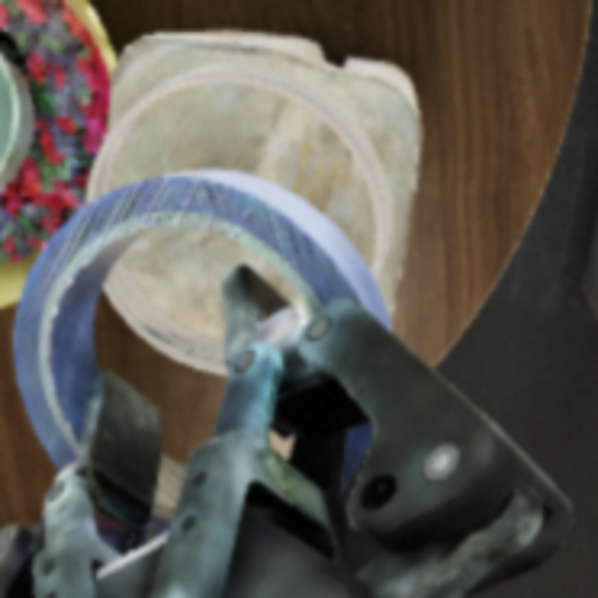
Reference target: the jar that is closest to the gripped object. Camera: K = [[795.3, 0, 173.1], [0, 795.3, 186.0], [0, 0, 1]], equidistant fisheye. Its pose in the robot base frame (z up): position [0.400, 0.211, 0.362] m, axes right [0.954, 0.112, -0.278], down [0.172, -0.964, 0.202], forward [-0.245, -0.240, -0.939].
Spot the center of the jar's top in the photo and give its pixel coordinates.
(228, 232)

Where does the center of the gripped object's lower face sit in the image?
(214, 348)

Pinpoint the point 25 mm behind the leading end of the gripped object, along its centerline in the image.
(181, 375)

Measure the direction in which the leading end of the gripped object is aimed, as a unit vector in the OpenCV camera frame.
[0.37, -0.08, 0.92]

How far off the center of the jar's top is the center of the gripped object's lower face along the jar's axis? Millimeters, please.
Unclear from this far: about 7 to 30 mm. A closer look would help.

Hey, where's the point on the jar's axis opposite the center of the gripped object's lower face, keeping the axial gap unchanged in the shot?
(217, 245)

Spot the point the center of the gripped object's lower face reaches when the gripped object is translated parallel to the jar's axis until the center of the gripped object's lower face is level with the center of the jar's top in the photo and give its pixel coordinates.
(224, 331)

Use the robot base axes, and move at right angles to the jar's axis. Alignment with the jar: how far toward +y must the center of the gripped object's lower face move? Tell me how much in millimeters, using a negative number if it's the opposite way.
+29.6

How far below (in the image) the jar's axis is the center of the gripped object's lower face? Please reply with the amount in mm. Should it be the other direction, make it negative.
+29.7

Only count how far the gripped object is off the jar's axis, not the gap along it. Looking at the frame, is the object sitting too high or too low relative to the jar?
Too low

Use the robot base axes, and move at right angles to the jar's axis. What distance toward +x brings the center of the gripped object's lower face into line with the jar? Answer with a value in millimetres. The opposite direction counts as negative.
-3.0

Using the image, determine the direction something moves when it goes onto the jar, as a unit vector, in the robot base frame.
[0.00, 0.00, -1.00]

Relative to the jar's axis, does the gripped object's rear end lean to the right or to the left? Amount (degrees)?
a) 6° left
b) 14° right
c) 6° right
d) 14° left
a

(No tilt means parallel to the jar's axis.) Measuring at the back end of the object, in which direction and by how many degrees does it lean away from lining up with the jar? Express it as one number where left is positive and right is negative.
+6°

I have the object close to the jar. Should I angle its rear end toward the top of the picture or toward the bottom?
Bottom

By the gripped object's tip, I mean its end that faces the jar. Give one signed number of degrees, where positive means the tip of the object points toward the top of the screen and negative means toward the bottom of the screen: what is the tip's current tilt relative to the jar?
-6

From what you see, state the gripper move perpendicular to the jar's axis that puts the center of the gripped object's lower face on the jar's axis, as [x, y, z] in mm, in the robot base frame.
[-3.0, 29.6, 0.0]
